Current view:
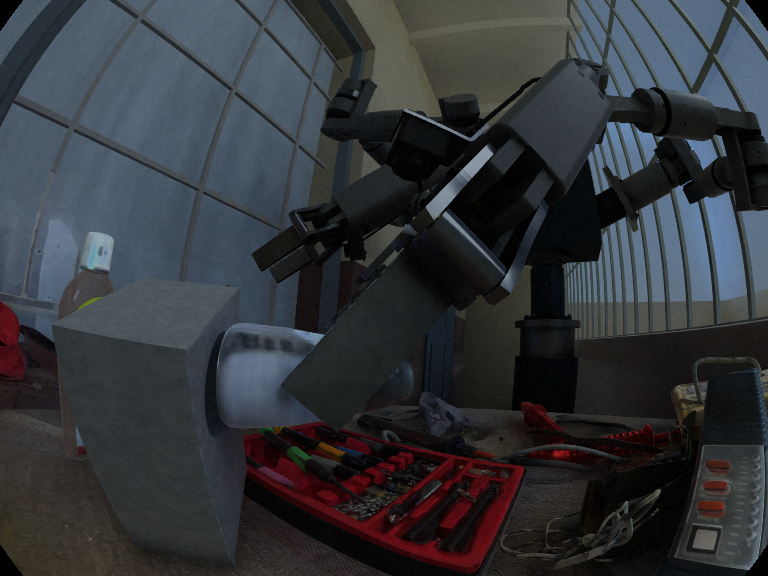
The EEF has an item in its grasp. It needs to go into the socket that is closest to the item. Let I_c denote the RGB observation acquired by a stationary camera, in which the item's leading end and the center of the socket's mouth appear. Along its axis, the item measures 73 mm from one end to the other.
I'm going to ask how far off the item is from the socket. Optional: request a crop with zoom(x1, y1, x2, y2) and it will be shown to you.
zoom(80, 230, 400, 550)
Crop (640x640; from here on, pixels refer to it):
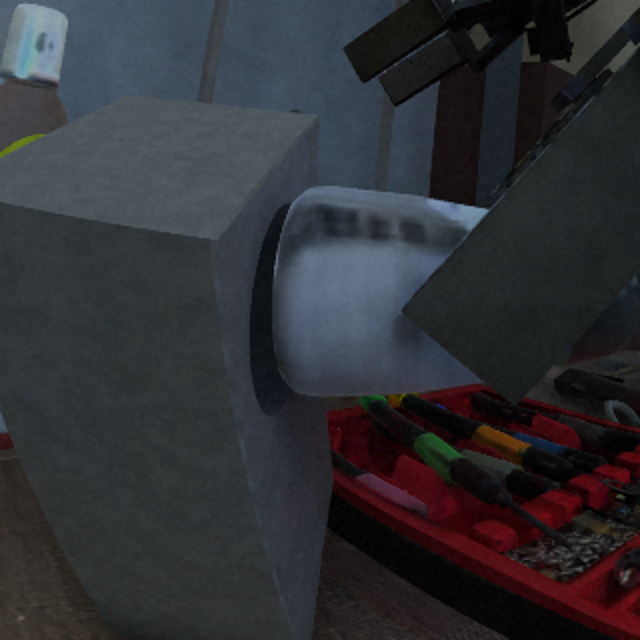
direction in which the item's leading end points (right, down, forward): [-0.96, -0.08, -0.25]
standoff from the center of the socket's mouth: 2.9 mm
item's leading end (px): (296, 287)
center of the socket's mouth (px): (281, 308)
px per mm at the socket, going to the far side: 1.2
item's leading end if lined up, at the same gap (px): (295, 310)
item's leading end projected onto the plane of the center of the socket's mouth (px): (282, 286)

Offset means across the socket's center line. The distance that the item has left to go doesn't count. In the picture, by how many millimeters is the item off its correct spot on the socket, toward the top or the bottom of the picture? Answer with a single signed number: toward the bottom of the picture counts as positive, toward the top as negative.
-4.4 mm

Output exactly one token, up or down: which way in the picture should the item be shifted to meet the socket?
down
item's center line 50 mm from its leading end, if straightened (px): (549, 307)
